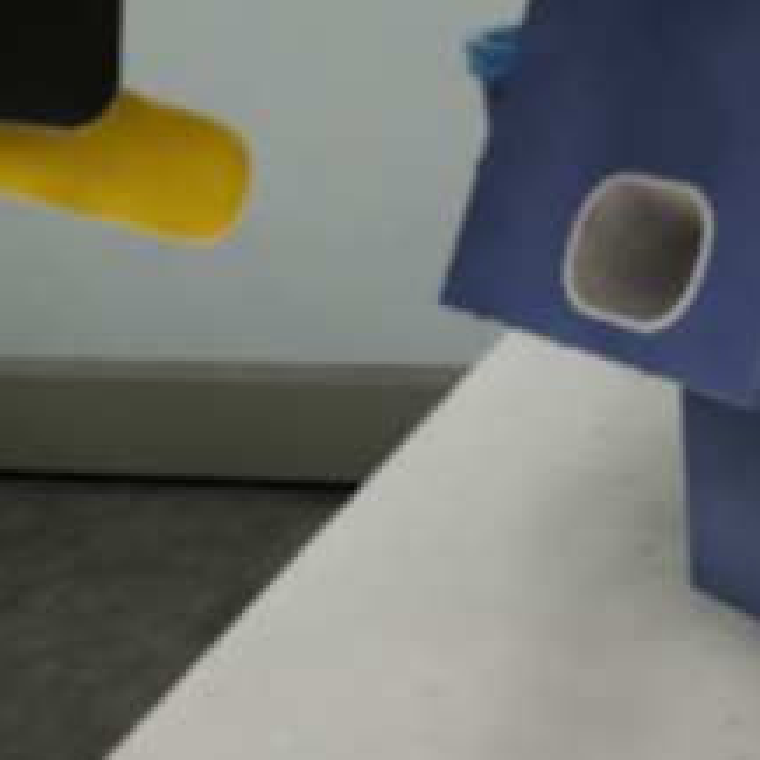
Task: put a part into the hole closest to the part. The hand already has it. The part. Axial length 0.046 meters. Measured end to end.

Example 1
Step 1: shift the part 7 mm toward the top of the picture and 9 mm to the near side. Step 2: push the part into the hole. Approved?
Yes. It's already straight, so go ahead.
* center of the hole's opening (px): (634,250)
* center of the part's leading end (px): (227,189)
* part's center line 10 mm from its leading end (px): (95,150)
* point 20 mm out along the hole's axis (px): (468,183)
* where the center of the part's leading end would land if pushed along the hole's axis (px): (555,298)
